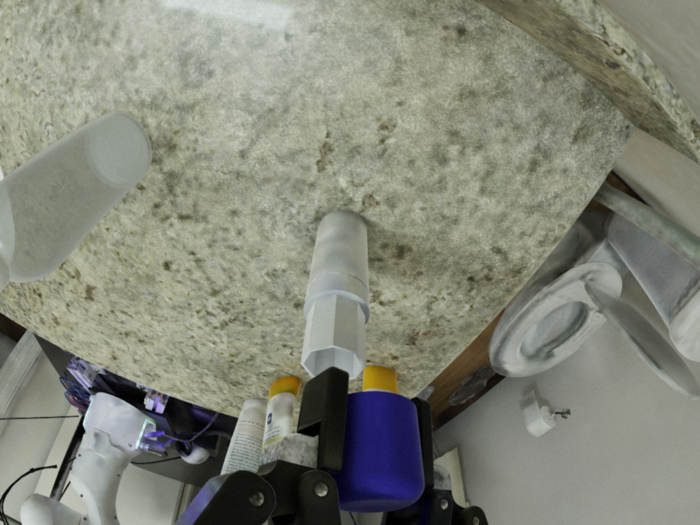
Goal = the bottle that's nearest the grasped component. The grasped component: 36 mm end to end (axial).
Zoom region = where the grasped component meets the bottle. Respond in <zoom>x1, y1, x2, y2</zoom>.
<zoom>200, 170, 500, 470</zoom>
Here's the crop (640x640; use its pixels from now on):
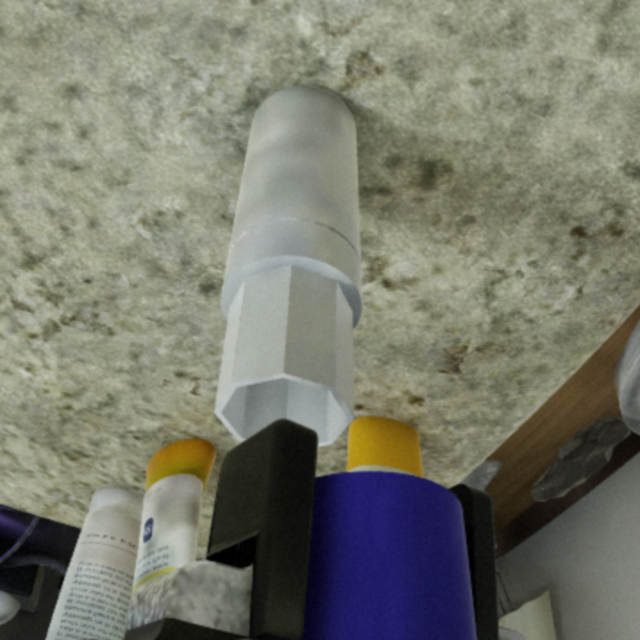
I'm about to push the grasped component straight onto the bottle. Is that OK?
No. Shift the grasped component 16 mm to the left and 13 mm further from the camera. Then slide it straight on.
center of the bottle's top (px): [284, 416]
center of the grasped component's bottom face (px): [360, 522]
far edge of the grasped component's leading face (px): [355, 563]
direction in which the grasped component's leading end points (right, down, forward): [0.00, -0.60, 0.80]
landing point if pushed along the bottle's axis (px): [359, 383]
